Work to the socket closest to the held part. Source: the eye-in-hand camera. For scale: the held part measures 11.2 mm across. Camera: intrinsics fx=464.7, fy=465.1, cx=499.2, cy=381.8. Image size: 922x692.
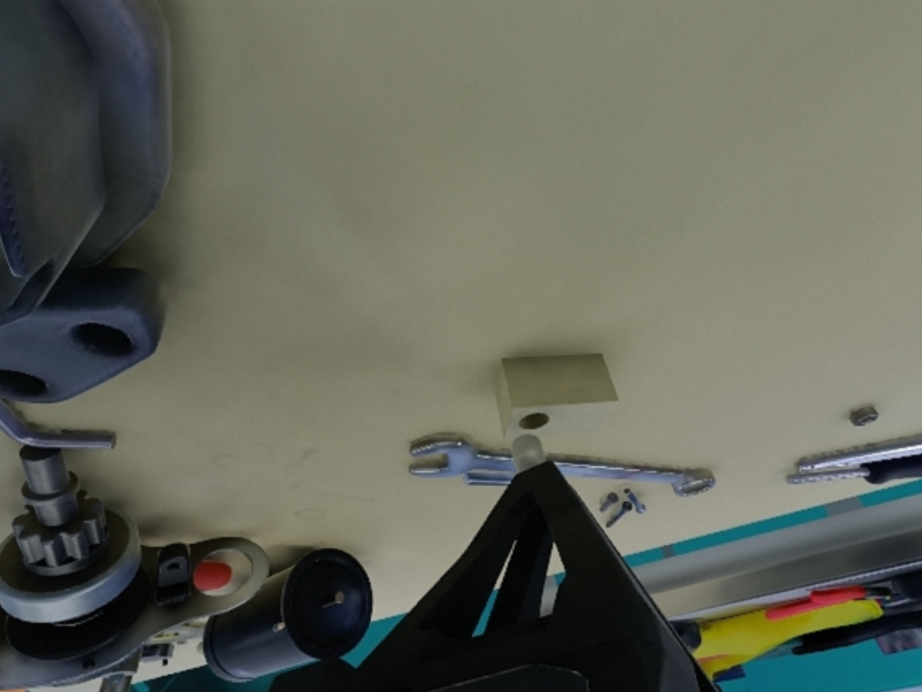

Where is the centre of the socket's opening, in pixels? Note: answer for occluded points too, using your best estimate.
[533, 421]
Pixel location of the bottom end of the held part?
[526, 445]
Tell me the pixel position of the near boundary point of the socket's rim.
[532, 413]
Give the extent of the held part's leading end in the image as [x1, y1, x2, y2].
[511, 433, 541, 456]
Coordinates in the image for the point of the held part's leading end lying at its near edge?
[523, 434]
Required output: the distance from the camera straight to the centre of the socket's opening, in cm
17.6 cm
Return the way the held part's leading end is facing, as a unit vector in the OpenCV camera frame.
[-0.10, -0.56, 0.82]
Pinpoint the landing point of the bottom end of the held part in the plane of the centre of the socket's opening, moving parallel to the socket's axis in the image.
[521, 424]
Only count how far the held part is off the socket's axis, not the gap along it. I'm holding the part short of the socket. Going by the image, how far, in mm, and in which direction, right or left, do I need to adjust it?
4.7 mm, right
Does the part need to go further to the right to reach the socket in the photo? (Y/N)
Y
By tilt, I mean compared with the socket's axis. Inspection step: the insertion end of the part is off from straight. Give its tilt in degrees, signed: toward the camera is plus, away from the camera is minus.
-21°
